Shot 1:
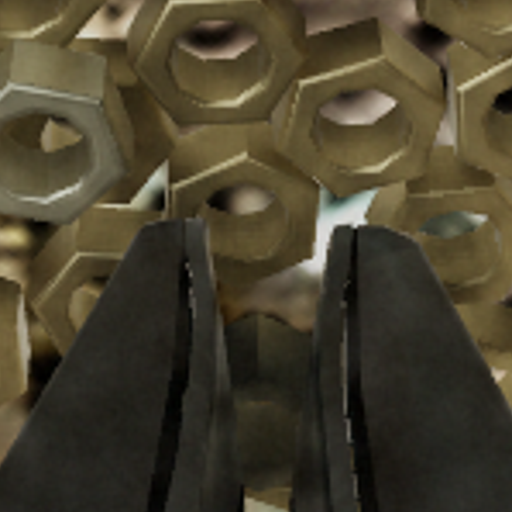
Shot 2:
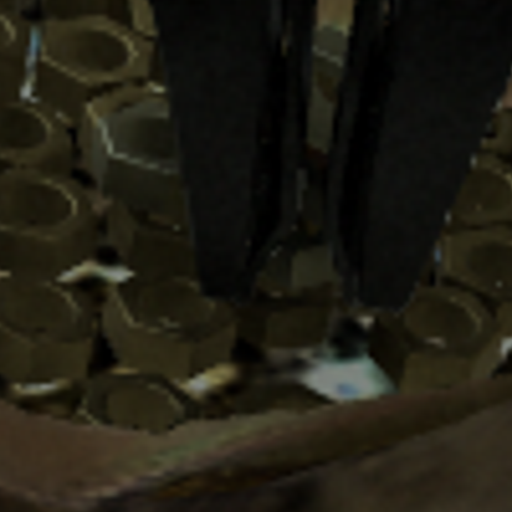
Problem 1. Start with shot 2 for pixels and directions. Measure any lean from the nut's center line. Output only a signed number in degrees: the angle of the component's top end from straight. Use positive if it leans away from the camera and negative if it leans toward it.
-7

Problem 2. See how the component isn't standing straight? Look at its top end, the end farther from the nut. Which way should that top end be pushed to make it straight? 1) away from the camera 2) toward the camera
1

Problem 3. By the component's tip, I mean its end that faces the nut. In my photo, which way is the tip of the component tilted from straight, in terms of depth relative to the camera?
Away from the camera

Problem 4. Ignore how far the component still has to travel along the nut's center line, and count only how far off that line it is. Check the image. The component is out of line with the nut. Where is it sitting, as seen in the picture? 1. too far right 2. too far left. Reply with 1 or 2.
1

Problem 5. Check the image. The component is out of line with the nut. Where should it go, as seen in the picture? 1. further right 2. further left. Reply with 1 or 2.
2

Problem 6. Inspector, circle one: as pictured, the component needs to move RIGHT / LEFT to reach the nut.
Left

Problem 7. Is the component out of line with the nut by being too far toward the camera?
Yes

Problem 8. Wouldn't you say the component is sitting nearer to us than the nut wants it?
Yes

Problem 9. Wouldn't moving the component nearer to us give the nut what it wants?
No

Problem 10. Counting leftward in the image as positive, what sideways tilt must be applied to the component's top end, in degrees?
-3°
